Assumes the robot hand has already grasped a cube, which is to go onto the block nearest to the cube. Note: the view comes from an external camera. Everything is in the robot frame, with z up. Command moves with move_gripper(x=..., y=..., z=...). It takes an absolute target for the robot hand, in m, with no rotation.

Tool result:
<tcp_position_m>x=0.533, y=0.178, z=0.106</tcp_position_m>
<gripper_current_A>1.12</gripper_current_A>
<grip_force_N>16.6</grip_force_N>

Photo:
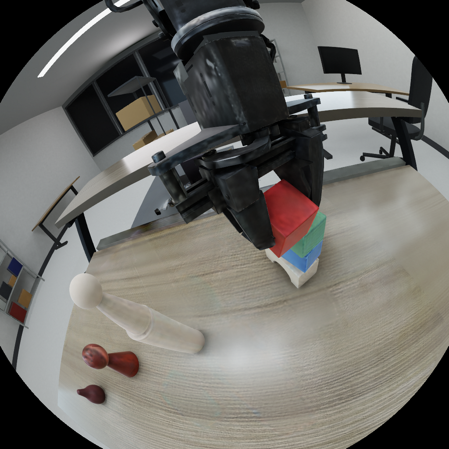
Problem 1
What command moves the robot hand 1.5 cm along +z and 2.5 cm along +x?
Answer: move_gripper(x=0.558, y=0.178, z=0.121)
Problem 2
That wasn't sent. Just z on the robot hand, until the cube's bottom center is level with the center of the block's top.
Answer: move_gripper(x=0.533, y=0.178, z=0.100)
